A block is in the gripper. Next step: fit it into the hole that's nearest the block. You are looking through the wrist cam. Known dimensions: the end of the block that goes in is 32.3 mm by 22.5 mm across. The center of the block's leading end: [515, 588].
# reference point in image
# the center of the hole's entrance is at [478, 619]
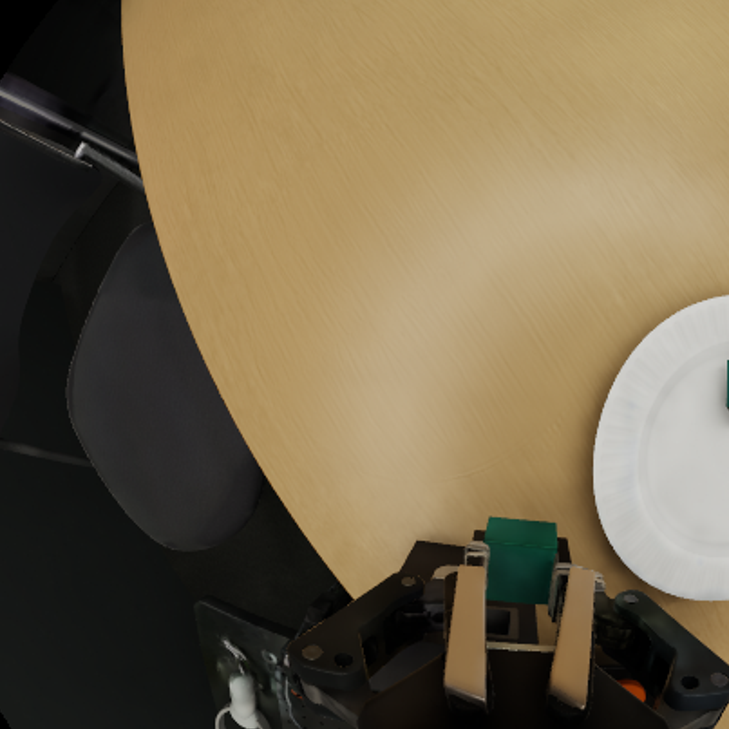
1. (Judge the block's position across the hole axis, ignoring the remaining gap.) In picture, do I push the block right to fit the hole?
No
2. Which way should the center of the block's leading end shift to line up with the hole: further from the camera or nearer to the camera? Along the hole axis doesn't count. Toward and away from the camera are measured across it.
Further
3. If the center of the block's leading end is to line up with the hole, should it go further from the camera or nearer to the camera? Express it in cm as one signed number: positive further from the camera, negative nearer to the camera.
0.37
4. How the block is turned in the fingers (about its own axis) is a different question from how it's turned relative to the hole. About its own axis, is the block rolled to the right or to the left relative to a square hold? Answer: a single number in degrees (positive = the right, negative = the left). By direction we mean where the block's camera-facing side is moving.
-2
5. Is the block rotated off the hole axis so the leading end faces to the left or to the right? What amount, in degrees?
1° right
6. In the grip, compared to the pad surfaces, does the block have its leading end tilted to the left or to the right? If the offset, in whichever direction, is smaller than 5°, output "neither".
neither
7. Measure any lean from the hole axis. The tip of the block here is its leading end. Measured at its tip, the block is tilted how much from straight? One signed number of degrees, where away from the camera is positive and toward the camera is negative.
+10°
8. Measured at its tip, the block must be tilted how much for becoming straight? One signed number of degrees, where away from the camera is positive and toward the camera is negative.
-10°
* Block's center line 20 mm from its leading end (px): [518, 556]
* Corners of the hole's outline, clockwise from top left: [450, 604], [510, 610], [510, 635], [443, 628]
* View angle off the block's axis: 50°
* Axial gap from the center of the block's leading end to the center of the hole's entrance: 2.40 cm
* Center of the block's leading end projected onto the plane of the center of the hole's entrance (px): [510, 626]
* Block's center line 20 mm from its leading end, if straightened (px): [519, 552]
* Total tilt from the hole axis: 10°
